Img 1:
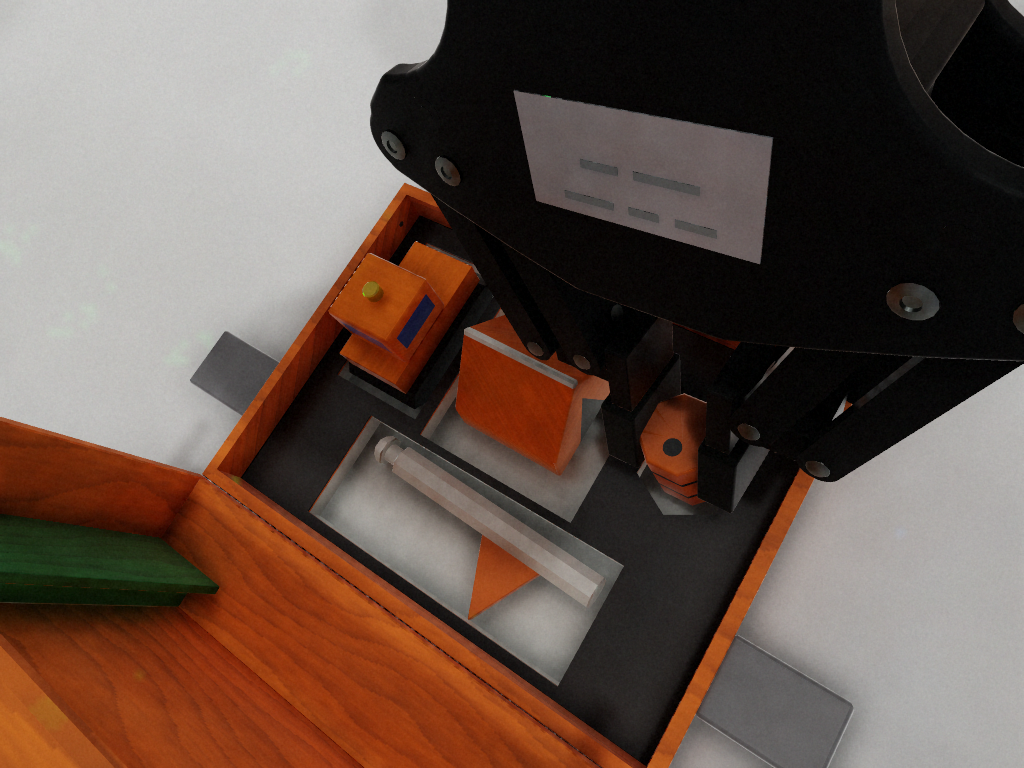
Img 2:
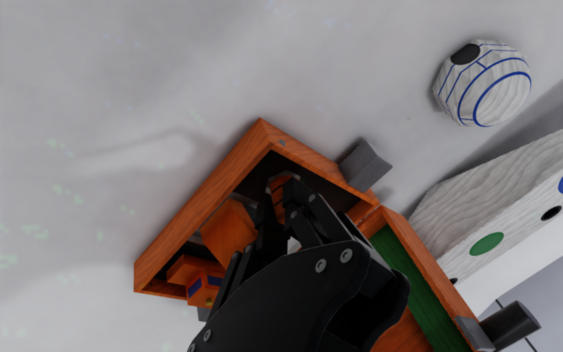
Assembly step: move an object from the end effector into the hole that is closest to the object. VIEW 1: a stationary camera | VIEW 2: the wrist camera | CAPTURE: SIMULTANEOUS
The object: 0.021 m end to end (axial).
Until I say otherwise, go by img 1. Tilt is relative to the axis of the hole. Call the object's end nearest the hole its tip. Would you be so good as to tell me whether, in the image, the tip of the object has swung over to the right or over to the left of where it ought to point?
It has swung 7° over to the right.
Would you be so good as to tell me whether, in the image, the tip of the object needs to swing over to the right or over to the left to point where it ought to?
It needs to swing 7° over to the left.
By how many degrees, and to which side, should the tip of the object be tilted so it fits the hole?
7° to the left
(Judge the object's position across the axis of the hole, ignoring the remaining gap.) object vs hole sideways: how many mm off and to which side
1.8 mm, right
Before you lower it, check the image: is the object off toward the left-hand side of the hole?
No
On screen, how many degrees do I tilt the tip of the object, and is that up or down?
5°, up
